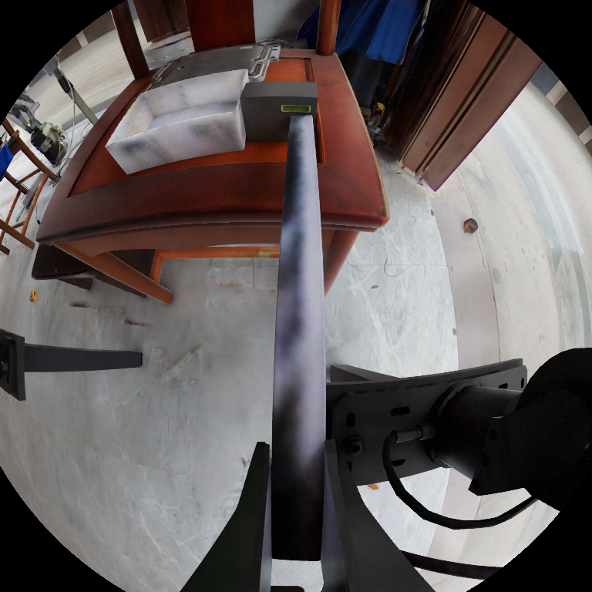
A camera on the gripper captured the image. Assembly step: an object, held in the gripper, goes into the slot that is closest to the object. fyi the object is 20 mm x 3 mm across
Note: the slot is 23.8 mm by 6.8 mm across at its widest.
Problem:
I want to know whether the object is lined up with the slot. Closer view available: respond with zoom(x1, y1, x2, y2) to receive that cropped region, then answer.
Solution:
zoom(250, 80, 350, 180)
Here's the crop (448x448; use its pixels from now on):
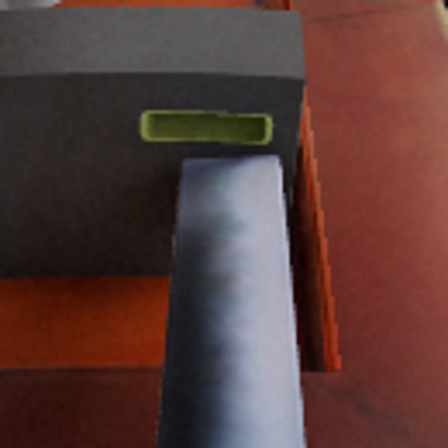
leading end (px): (230, 163)
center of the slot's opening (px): (206, 126)
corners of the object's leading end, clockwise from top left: (180, 160), (279, 156), (280, 168), (181, 172)
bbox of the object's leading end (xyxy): [180, 156, 280, 172]
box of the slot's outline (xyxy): [145, 112, 267, 142]
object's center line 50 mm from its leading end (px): (230, 271)
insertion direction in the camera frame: [0.02, -0.98, 0.21]
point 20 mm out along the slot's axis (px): (203, 178)
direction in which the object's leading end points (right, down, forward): [0.02, -0.92, 0.40]
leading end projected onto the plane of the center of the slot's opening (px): (230, 160)
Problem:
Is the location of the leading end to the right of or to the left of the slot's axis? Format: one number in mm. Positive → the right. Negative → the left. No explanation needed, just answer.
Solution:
+5
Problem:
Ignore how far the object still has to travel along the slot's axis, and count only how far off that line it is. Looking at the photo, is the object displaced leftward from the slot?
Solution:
No
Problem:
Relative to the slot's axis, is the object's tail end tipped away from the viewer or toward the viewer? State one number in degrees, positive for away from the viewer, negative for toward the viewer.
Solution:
-11
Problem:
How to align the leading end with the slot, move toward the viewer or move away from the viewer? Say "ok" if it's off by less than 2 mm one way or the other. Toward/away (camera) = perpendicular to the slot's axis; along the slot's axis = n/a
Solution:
toward
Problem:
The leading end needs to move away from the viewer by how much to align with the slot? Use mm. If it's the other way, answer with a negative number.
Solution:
-9
